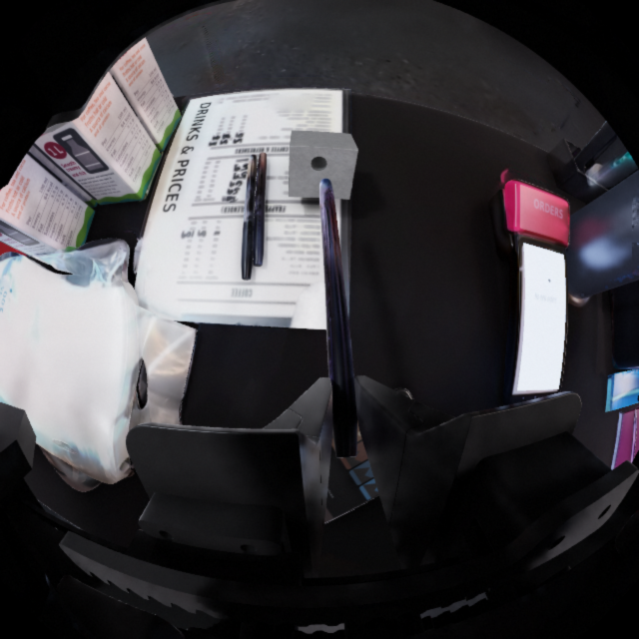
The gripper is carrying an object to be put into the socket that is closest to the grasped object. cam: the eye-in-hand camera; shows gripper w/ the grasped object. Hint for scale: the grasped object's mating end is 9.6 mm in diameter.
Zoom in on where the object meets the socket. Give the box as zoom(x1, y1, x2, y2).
zoom(280, 130, 380, 230)
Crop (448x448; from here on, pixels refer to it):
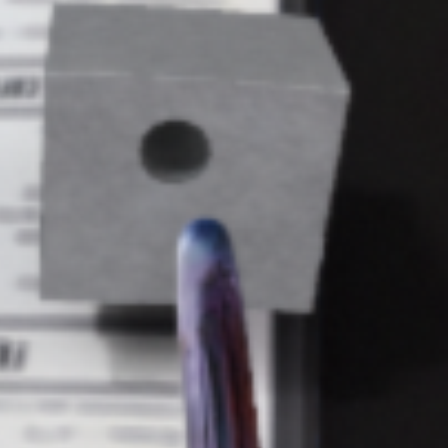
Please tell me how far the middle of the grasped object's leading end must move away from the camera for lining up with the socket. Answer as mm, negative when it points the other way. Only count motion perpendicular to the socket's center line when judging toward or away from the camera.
1
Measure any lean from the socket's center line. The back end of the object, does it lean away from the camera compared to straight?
Yes
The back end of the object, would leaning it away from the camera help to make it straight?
No
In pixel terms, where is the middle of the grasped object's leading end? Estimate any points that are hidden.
[204, 237]
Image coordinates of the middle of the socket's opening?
[175, 152]
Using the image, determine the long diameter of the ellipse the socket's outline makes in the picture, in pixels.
74 px
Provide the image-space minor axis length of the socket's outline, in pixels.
64 px
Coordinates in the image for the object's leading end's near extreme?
[201, 215]
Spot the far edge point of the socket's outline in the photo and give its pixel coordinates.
[179, 184]
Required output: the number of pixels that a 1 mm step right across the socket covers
5.7
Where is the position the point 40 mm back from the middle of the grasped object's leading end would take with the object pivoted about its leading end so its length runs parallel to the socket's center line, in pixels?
[224, 379]
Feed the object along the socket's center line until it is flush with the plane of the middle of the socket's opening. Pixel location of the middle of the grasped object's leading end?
[191, 147]
